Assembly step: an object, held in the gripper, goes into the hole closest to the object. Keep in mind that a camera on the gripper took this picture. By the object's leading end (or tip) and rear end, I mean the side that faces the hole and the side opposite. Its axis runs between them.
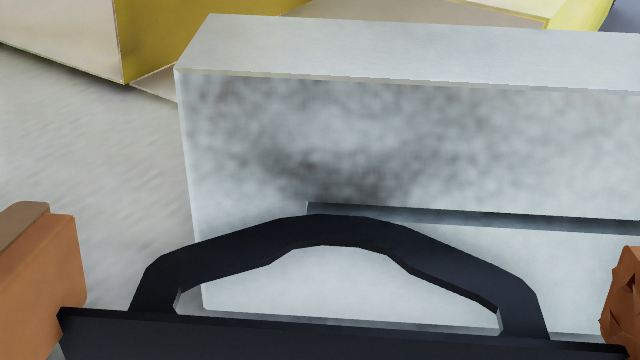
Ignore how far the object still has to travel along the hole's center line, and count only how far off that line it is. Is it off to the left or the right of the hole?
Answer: left

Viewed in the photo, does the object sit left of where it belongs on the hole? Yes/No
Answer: Yes

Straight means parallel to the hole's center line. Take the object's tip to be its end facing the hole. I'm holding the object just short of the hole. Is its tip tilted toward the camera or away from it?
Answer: Toward the camera.

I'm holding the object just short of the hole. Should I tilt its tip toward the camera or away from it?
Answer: Away from the camera.

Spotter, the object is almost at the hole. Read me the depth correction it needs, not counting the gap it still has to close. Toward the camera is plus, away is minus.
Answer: -4 mm

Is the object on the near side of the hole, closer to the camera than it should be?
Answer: Yes
